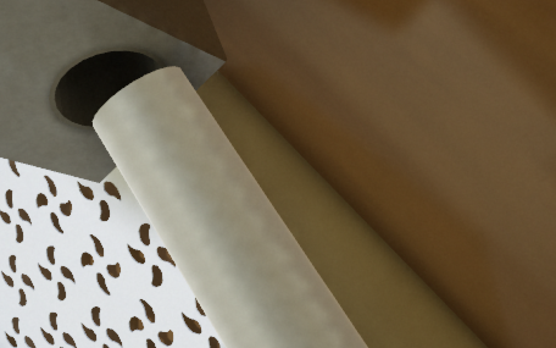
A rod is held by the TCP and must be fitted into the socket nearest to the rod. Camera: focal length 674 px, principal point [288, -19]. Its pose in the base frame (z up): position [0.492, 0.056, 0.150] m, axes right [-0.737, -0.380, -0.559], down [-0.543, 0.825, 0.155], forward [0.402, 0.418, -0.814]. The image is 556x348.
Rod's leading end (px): [138, 98]
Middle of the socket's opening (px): [111, 90]
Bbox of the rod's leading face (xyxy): [92, 66, 182, 129]
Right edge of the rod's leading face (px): [182, 72]
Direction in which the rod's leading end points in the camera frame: [-0.58, -0.75, 0.32]
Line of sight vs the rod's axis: 72 degrees

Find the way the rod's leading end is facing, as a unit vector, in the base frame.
[0.96, -0.26, -0.05]

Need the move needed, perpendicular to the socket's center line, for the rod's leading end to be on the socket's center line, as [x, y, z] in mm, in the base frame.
[1.7, 3.3, 2.5]

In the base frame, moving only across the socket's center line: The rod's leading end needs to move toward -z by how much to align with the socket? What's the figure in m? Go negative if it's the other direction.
-0.002

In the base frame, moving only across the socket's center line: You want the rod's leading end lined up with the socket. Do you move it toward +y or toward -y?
+y

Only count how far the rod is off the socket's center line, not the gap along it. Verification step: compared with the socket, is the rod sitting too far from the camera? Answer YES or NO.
NO

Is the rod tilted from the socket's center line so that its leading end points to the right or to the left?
Left

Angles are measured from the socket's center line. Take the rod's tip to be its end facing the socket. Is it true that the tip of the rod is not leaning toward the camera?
No

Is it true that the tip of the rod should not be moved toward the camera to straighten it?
Yes

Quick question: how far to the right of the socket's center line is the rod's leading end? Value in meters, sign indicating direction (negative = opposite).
+0.004

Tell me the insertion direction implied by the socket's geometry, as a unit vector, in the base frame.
[0.87, -0.08, -0.48]
